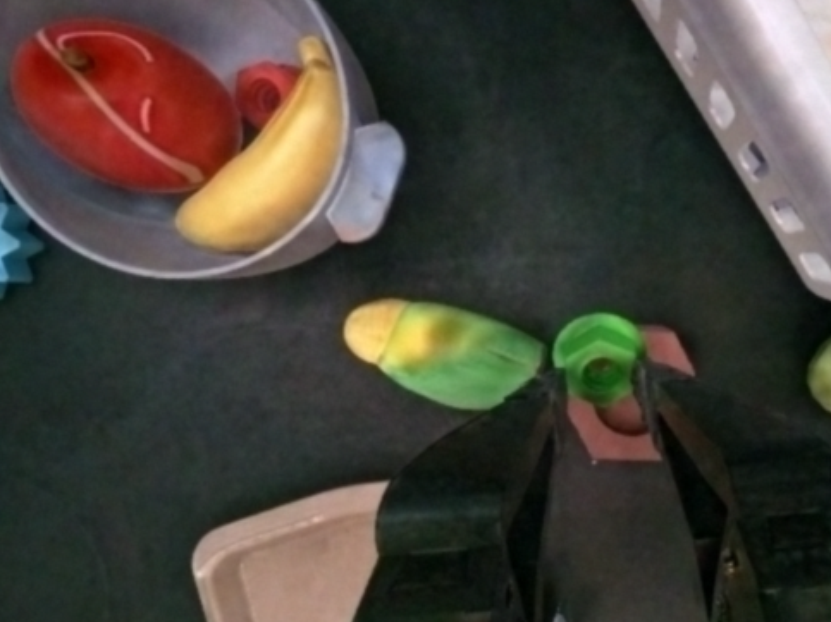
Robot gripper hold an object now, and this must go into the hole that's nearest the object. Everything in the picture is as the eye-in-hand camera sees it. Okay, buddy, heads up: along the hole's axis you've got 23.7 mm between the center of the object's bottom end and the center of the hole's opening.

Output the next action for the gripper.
Tilt the object's tail end 21° up in the image, pivoting on its leading end. Move the object 14.1 mm right and 21.1 mm down in the image. Then guide it straight in.
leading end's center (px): (599, 355)
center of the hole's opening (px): (633, 396)
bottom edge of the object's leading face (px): (599, 393)
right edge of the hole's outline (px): (674, 395)
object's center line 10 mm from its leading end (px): (601, 369)
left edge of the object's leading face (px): (553, 355)
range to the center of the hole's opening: 18.4 cm
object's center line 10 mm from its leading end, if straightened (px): (600, 359)
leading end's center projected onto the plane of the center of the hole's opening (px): (599, 346)
